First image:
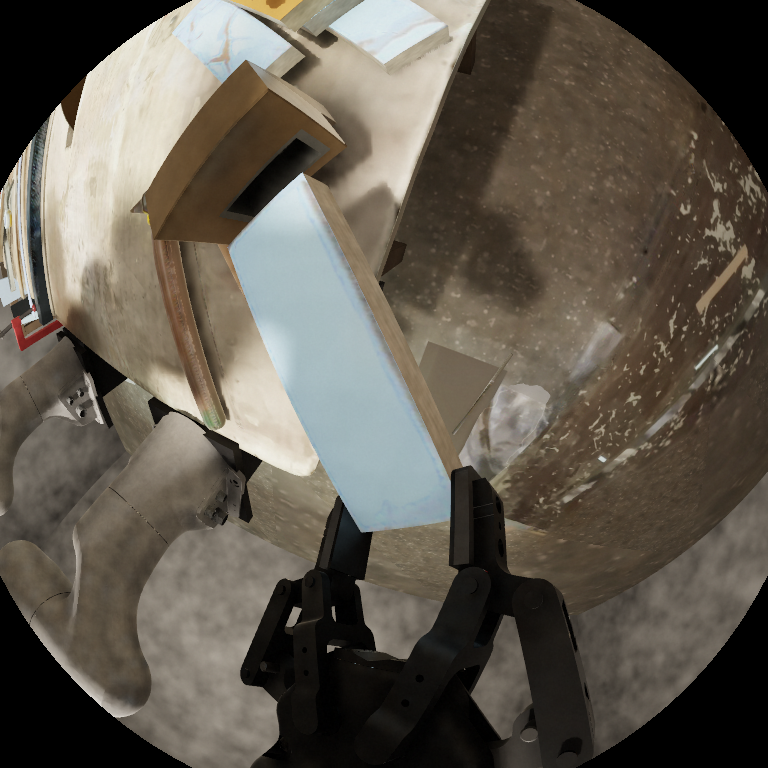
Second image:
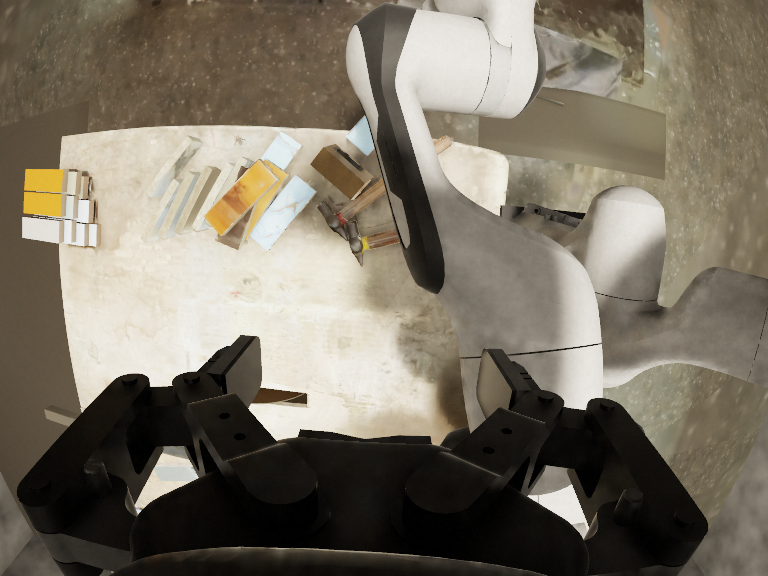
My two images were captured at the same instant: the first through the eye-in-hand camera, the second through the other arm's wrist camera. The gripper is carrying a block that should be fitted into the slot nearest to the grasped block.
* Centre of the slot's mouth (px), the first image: [273, 181]
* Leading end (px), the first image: [275, 215]
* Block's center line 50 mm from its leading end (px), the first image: [316, 309]
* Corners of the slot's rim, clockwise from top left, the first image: [296, 137], [322, 154], [256, 217], [226, 210]
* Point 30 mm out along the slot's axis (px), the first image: [293, 219]
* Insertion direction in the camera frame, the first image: [-0.47, -0.88, -0.05]
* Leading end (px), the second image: [357, 145]
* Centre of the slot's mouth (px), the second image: [348, 158]
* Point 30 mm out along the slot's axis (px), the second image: [359, 146]
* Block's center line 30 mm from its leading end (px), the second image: [369, 133]
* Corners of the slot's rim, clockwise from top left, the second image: [335, 149], [339, 148], [361, 167], [358, 169]
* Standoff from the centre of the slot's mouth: 3.2 cm
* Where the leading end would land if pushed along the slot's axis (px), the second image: [345, 159]
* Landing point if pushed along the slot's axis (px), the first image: [253, 172]
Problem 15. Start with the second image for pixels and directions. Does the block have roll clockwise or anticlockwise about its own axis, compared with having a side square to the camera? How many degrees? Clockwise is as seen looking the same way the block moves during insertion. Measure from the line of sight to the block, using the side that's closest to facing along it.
Clockwise, 7 deg
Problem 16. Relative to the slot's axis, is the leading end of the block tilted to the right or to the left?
Left
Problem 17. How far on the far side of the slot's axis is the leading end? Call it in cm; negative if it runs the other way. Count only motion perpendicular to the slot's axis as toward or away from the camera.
-1.5
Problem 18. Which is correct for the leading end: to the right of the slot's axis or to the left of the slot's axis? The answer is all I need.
Left
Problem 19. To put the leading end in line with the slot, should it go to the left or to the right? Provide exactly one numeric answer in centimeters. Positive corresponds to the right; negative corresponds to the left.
0.3
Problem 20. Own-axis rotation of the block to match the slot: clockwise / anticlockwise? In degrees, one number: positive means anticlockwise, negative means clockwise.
-1
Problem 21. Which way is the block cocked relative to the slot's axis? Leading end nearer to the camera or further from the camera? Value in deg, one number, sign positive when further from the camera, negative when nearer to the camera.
1
